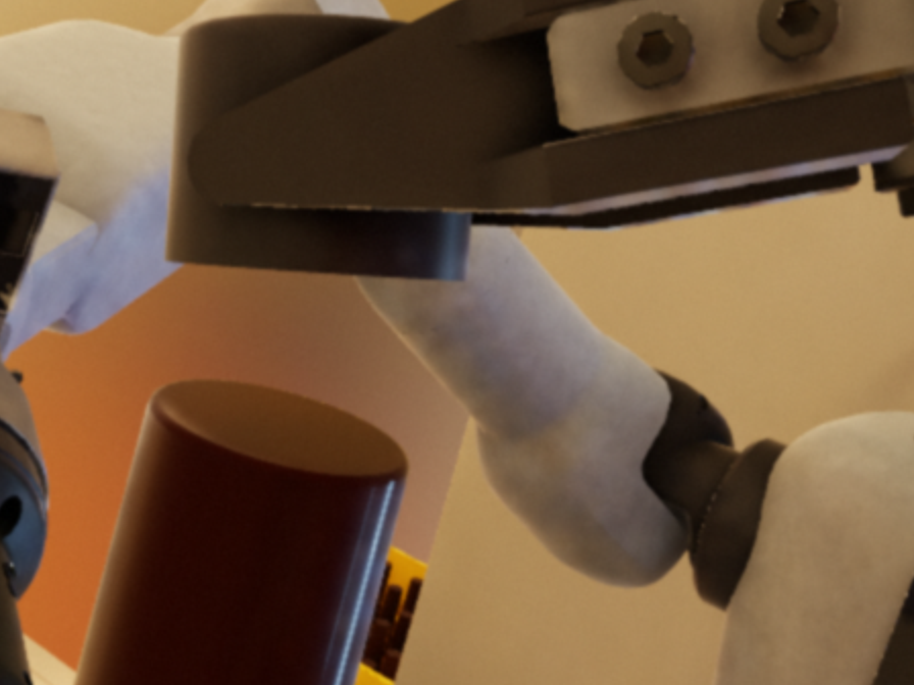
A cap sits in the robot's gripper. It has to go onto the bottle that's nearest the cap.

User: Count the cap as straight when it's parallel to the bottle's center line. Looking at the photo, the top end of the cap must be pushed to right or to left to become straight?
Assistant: right

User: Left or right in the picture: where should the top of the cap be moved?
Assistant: Right

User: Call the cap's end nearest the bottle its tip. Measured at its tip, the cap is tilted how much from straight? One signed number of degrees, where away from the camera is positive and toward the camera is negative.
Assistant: -9°

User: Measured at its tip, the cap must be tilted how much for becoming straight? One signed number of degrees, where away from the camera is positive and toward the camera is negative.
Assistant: +9°

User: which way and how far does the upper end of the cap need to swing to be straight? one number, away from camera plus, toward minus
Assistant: -9°
